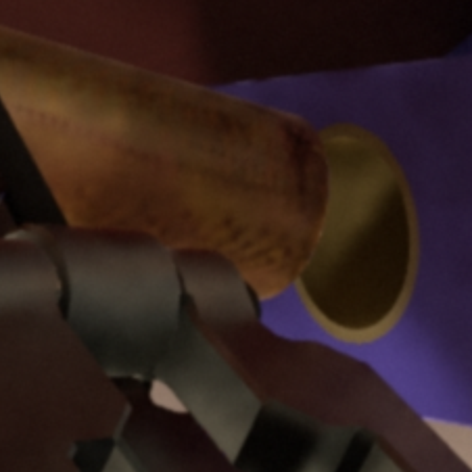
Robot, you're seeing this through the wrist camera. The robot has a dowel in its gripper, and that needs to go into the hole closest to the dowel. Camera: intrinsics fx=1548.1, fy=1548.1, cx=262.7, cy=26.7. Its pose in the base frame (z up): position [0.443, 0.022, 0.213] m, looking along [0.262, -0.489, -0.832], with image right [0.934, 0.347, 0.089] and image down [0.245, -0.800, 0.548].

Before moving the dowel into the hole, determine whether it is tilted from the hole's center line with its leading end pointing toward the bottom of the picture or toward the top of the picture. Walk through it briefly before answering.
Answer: Leading end at (277, 207)
30 mm back along its center line: (65, 151)
If it were straight, that would be at (62, 225)
The difference has a component of 73.5 px toward the top of the picture
At about 8.82 px/mm, that's 73.5 / 8.82 = 8.3 mm
Its rear end leans asin(8.3 / 30) = 16° that way, so its leading end points toward the bottom of the picture
So: Down
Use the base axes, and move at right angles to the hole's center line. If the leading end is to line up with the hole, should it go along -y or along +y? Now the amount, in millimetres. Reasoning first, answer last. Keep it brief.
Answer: Move toward the bottom of the picture ≈ 4.0 mm, along [0.29, -0.70, 0.65]
Move to the far side ≈ 2.8 mm, along [-0.29, -0.72, -0.64]
y: 4.0 × -0.7 + 2.8 × -0.72 = -4.8 mm
So: -y, 4.8 mm
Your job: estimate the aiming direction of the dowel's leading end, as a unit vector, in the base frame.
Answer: [0.96, -0.19, -0.21]
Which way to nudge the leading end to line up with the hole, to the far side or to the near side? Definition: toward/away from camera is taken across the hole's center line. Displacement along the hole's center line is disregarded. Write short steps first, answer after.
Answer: Leading end at (277, 207), hole at (346, 232)
Gap along the axis ≈ 12.7 mm
Pushed straight in, it lands at (357, 200)
Its miss has a component of 13.3 px to the near side
Scale that way ≈ 4.79 px/mm
Offset = 13.3 / 4.79 = 2.8 mm
So: Far side
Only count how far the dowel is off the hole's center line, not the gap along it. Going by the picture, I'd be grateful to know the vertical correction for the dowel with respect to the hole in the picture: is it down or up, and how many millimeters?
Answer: Down, 4.0 mm
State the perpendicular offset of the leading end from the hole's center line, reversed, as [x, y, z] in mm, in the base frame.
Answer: [0.4, -4.8, 0.8]
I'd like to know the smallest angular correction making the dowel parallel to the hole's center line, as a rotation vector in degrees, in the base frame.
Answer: [4, 12, 10]
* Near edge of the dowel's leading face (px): (333, 201)
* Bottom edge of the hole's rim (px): (356, 329)
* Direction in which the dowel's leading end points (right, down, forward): [0.81, 0.27, 0.51]
